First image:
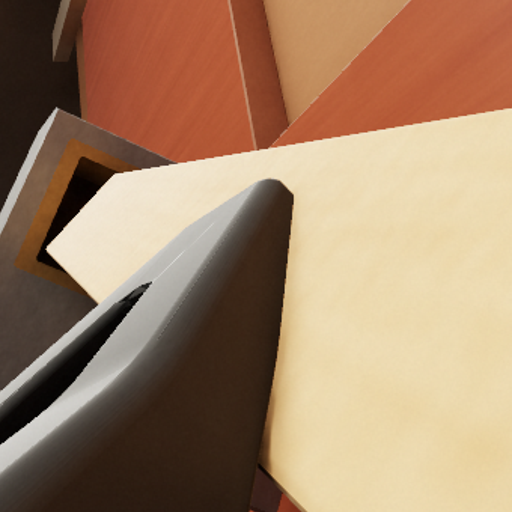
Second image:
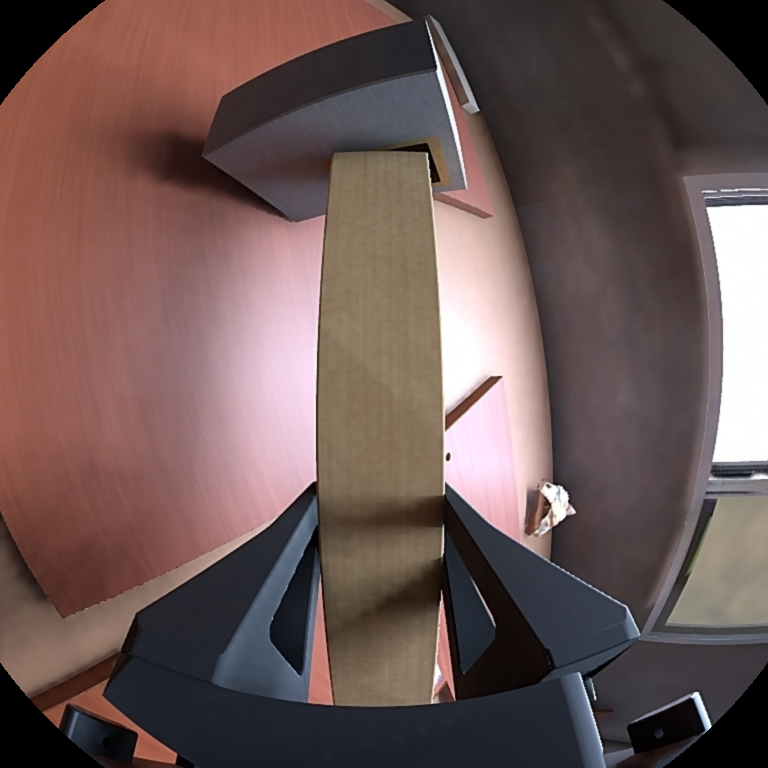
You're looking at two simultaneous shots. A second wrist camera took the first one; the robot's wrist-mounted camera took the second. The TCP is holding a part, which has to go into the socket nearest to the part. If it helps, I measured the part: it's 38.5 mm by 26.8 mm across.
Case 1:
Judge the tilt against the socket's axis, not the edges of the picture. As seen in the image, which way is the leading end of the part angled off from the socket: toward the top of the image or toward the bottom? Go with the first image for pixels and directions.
top

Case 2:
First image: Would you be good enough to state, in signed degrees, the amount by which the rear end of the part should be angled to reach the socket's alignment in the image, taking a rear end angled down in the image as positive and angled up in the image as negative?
-5°

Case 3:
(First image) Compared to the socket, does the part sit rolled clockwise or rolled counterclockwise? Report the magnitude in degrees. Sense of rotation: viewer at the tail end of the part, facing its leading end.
Clockwise, 20°

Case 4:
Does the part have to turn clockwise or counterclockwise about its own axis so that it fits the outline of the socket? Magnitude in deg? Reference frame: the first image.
Counterclockwise, 20°

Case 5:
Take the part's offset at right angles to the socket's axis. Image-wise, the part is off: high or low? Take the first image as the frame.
Low

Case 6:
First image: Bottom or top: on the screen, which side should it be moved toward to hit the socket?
top

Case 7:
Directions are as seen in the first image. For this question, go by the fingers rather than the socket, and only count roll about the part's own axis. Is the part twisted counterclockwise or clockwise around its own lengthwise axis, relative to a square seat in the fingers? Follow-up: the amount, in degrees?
Counterclockwise, 1°

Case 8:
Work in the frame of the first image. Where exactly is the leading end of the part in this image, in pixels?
(132, 259)

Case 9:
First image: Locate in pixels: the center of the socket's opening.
(128, 236)

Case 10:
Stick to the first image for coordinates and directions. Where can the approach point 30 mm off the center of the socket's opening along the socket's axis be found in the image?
(157, 231)

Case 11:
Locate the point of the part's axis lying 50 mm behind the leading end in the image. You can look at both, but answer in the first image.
(176, 280)

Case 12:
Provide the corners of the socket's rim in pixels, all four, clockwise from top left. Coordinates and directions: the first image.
(81, 155), (213, 214), (176, 318), (35, 260)

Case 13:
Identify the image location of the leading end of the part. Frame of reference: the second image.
(379, 171)

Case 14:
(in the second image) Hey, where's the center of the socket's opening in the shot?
(389, 171)

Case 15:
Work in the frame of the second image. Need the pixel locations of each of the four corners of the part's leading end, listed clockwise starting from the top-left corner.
(331, 152), (427, 151), (420, 191), (338, 191)

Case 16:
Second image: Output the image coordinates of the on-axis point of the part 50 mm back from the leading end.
(379, 269)

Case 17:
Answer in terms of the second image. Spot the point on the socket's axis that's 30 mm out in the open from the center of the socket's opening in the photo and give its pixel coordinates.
(391, 226)

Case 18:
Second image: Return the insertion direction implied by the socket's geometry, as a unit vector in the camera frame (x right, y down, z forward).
[-0.02, -1.00, 0.02]

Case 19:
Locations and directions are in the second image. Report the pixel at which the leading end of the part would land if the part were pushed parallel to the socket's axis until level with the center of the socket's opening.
(379, 165)

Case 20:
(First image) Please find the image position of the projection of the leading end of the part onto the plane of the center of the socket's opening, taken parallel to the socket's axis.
(129, 259)

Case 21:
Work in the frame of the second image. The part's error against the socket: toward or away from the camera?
Toward

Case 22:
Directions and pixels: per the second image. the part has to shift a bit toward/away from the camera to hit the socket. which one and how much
away, 4.6 mm
